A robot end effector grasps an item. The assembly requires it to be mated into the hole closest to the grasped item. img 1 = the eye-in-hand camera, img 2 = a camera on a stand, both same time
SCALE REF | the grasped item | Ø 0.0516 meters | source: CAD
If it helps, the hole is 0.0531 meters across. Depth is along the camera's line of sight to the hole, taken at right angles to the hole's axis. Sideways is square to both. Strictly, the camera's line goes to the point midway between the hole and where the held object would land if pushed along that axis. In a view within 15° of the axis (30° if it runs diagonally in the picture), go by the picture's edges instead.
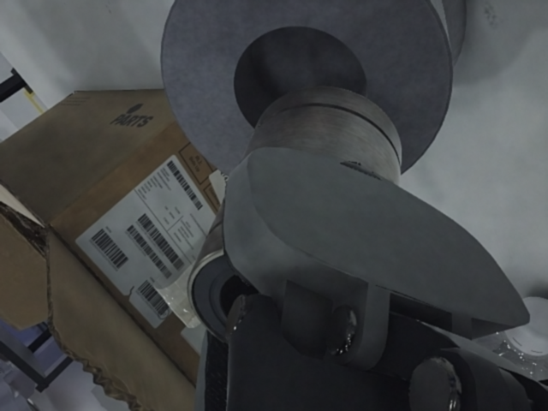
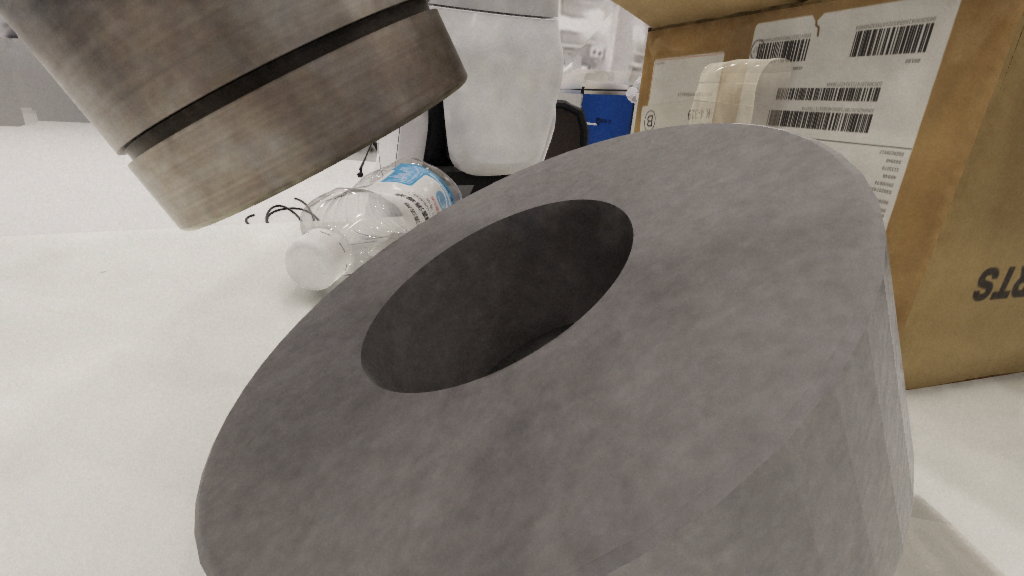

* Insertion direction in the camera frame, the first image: [0.19, -0.65, 0.73]
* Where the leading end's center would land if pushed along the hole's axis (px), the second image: (427, 292)
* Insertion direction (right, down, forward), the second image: [0.44, 0.78, 0.45]
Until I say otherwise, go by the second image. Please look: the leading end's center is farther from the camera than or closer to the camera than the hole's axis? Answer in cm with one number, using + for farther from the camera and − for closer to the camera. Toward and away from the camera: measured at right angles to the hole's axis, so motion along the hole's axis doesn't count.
1.04
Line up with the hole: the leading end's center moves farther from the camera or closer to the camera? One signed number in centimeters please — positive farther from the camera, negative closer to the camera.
-1.04
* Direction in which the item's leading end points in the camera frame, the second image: [0.41, 0.79, 0.44]
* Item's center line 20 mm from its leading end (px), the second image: (255, 27)
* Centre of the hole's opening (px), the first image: (299, 92)
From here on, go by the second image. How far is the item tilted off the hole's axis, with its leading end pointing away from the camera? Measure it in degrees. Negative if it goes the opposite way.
0
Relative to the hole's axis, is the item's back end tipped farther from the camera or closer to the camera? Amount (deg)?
0°
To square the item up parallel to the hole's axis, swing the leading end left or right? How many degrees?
Right, 2°
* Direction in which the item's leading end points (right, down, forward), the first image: [0.22, -0.66, 0.72]
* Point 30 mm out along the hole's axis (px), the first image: (285, 134)
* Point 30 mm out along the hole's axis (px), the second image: (398, 126)
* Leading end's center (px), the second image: (331, 149)
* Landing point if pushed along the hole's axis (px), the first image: (334, 106)
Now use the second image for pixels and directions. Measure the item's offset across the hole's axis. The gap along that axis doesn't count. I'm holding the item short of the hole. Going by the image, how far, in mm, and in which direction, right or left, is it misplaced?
10.9 mm, left
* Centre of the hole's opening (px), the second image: (489, 280)
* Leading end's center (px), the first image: (325, 152)
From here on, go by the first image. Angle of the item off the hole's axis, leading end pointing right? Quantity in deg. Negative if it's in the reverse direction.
1
